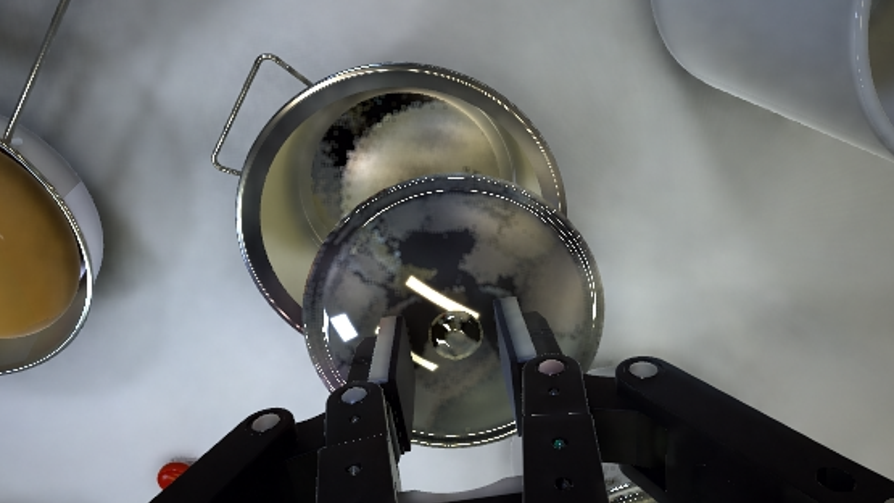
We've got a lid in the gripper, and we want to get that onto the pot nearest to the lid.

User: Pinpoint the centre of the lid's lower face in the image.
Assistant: (454, 321)
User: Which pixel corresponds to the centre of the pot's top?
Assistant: (404, 233)
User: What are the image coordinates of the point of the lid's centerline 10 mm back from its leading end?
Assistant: (456, 336)
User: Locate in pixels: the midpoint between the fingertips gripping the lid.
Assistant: (453, 334)
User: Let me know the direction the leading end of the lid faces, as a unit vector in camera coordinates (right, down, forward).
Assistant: [-0.04, -0.35, 0.94]
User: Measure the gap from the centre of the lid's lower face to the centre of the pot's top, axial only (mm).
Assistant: 11 mm
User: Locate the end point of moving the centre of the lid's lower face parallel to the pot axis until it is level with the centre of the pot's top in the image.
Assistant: (452, 302)
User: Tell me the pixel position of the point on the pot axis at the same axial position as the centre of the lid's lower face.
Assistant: (403, 250)
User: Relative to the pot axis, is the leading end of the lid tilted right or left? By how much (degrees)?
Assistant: Right, 0.8°
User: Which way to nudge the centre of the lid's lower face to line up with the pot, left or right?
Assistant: Left
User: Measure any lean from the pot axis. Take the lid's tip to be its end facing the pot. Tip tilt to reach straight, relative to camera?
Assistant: 7.6° toward the camera.
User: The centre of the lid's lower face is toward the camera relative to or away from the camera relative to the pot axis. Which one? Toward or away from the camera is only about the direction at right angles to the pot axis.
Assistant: Away
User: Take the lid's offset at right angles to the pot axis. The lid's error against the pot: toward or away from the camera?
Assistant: Away
